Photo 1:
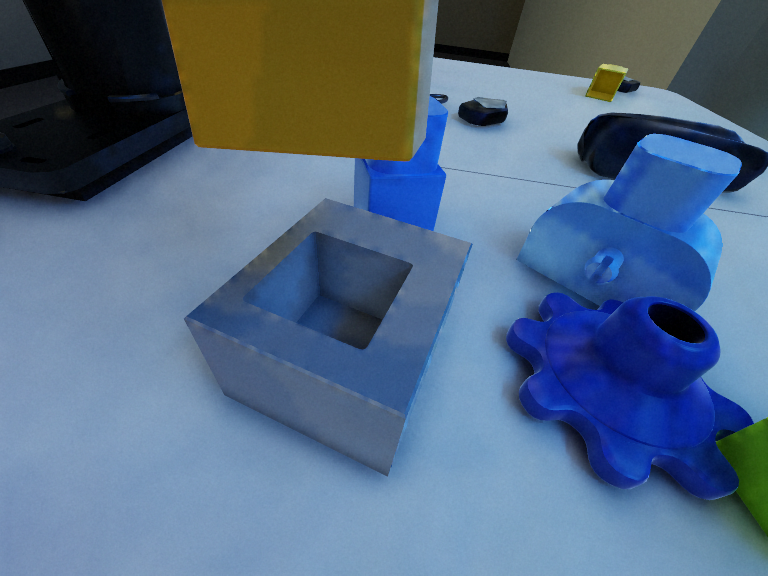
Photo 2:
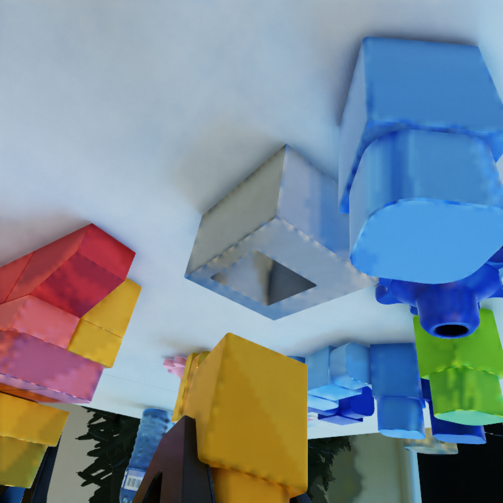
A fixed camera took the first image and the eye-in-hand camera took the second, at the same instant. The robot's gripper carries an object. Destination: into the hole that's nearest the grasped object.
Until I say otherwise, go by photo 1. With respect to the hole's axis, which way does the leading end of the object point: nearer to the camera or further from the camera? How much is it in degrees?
14.9 degrees nearer
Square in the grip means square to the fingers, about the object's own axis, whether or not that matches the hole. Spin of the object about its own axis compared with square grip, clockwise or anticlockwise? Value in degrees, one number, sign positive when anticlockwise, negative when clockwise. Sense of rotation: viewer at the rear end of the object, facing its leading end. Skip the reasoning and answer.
9.7
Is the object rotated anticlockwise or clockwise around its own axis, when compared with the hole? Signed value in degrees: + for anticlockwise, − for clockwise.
12.3
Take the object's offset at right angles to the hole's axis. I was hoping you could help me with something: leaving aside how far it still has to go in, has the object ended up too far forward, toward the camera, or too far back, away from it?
forward
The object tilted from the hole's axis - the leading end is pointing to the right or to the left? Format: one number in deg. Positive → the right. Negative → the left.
0.8
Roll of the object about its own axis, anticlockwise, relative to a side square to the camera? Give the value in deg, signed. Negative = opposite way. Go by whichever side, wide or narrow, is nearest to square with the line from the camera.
-17.9
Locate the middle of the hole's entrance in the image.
(334, 280)
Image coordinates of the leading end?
(331, 142)
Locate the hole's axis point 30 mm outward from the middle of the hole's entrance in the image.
(332, 165)
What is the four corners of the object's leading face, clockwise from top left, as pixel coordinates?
(191, 147), (285, 131), (425, 139), (411, 162)
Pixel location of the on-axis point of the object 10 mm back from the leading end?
(329, 74)
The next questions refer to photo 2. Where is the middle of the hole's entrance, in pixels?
(262, 281)
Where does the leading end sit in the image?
(248, 368)
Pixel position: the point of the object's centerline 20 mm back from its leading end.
(240, 425)
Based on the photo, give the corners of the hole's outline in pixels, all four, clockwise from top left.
(209, 277), (256, 249), (318, 285), (266, 306)
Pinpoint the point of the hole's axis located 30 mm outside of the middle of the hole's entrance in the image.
(251, 353)
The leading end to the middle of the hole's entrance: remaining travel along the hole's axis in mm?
35 mm
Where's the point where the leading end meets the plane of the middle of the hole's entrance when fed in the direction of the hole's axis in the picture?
(261, 283)
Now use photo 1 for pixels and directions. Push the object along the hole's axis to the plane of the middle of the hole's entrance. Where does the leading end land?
(335, 285)
